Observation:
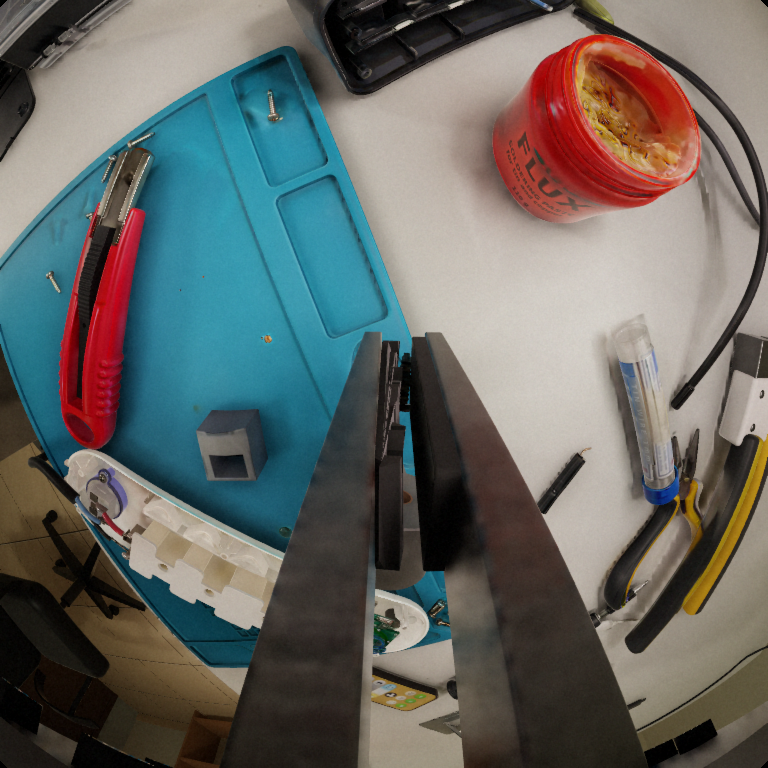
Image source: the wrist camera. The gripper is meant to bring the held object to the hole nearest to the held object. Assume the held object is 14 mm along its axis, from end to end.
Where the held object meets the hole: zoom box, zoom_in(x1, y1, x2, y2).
zoom_in(270, 320, 490, 540)
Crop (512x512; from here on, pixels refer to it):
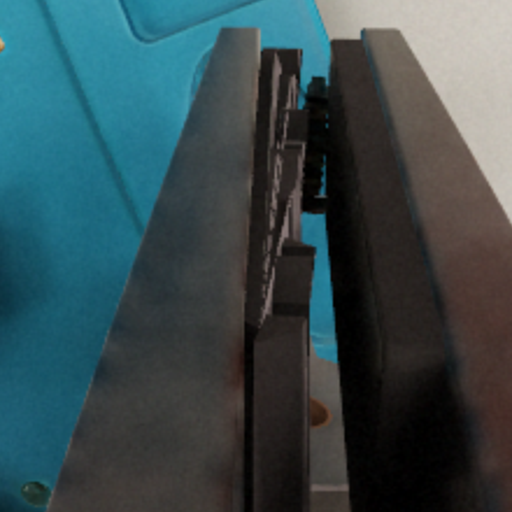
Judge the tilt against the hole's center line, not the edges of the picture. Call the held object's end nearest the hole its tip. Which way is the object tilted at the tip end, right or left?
Right
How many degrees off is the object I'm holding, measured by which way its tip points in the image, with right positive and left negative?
7°
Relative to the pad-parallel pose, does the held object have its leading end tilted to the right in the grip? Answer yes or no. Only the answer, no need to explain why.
No
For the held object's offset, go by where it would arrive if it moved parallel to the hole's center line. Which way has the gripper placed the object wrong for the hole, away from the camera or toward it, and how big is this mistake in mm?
Away from the camera, 3.2 mm.
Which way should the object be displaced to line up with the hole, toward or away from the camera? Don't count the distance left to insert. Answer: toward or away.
toward
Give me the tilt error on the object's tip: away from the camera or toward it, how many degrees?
Toward the camera, 13°
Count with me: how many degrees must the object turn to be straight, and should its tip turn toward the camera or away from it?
13 degrees, away from the camera.
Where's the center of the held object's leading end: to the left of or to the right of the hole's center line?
Left
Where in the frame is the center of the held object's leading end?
(306, 213)
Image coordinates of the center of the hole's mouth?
(297, 409)
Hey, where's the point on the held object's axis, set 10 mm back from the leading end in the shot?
(317, 113)
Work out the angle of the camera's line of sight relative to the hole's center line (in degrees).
58
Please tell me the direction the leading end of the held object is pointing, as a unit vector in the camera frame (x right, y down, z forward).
[-0.11, 0.99, 0.03]
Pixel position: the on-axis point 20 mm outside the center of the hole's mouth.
(341, 238)
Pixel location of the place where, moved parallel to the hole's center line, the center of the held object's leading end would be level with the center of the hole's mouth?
(265, 386)
